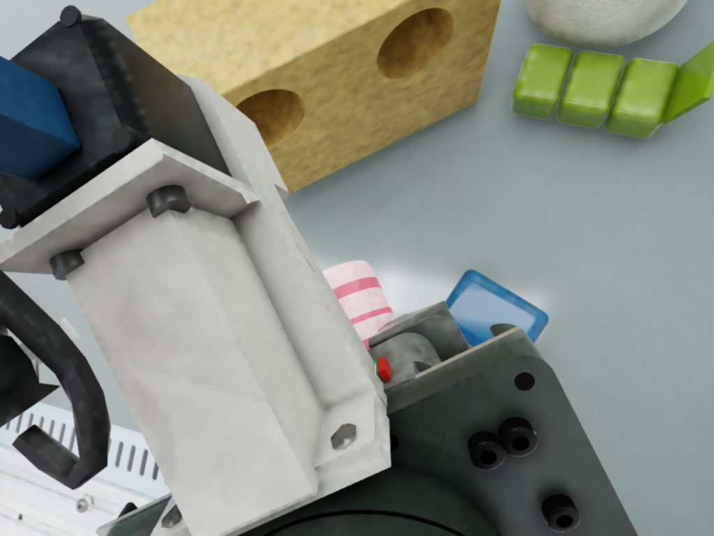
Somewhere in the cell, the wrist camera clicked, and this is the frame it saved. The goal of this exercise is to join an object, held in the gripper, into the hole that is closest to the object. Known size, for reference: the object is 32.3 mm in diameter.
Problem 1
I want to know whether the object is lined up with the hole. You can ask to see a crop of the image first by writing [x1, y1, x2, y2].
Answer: [90, 0, 470, 380]
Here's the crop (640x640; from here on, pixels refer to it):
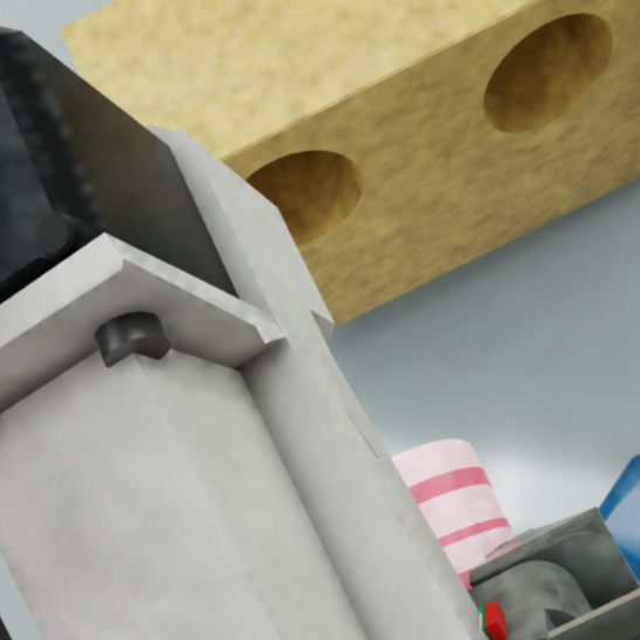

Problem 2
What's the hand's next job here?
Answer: It's lined up and straight, so push it straight in.
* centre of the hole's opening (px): [296, 203]
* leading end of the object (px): [409, 466]
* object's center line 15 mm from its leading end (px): [433, 521]
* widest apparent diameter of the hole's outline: 143 px
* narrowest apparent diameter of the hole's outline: 89 px
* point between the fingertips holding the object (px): [475, 588]
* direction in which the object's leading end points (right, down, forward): [-0.40, -0.88, 0.26]
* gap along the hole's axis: 79 mm
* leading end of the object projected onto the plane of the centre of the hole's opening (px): [292, 209]
